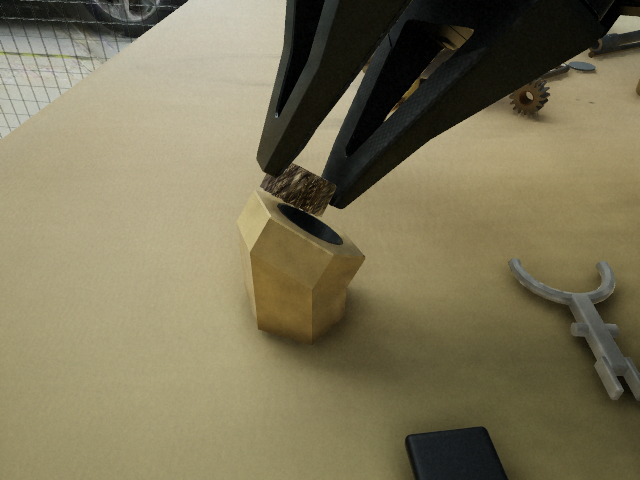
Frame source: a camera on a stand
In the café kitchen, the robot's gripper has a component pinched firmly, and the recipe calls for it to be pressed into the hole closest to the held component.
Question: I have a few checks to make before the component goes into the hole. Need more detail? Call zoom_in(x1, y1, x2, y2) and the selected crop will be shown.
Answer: zoom_in(150, 100, 350, 300)
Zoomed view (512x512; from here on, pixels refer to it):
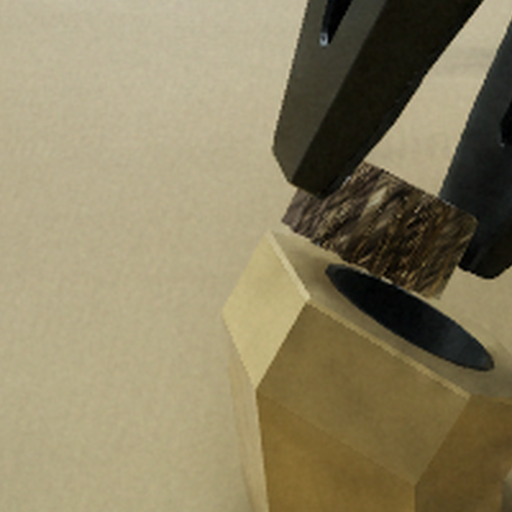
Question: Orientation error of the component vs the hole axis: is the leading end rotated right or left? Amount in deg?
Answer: Right, 4 deg
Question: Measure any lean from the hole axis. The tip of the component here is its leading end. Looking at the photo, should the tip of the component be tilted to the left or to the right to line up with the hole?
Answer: To the left.
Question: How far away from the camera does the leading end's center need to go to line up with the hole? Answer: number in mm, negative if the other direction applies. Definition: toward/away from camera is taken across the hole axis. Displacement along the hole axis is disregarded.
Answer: 3.0
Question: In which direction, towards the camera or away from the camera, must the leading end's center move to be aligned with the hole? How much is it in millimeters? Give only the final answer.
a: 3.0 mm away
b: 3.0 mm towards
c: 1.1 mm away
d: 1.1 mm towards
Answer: a
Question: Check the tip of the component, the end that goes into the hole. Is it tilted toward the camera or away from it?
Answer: Toward the camera
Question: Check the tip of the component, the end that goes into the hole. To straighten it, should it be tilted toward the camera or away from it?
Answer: Away from it
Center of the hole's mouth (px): [411, 316]
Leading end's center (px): [360, 260]
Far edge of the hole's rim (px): [418, 299]
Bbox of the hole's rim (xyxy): [334, 268, 486, 366]
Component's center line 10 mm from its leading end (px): [398, 184]
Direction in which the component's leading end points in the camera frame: [-0.45, 0.88, 0.13]
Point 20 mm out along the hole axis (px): [495, 175]
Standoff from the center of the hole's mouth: 3.4 mm
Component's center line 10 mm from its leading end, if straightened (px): [402, 187]
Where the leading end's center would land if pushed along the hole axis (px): [346, 284]
